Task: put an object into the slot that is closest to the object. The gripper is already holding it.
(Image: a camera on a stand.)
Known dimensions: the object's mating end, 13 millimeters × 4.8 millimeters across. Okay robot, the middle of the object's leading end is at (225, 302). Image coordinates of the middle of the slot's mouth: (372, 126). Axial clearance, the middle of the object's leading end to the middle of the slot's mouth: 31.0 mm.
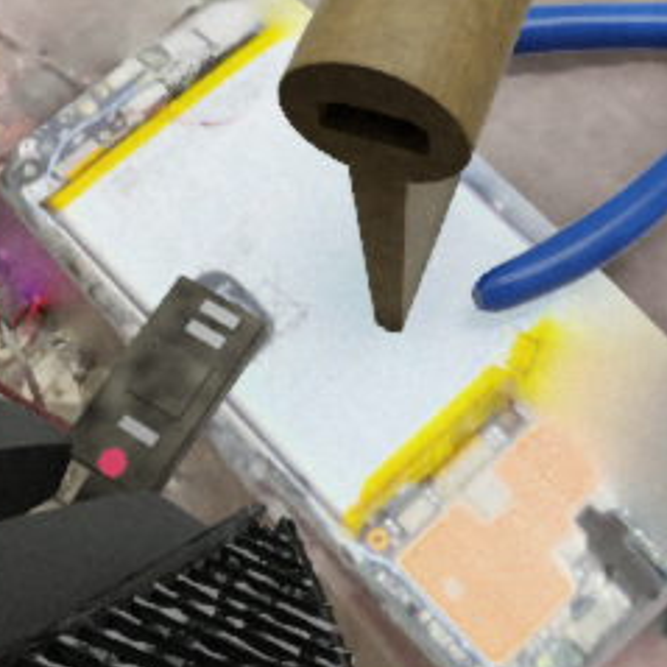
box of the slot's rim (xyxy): [316, 102, 428, 154]
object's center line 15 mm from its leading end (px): (155, 402)
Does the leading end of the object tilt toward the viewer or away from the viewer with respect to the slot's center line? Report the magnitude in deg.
4° toward
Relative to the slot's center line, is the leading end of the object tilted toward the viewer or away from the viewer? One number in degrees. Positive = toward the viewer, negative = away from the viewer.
+4
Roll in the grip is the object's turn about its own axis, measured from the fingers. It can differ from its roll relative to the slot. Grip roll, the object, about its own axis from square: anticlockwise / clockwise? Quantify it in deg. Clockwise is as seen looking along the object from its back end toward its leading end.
0°
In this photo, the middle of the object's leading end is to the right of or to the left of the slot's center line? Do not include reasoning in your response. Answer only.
left
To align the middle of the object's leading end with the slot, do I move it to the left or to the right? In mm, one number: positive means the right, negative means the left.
+8.1
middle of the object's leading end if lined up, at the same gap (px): (286, 328)
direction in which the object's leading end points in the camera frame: [0.54, -0.83, 0.13]
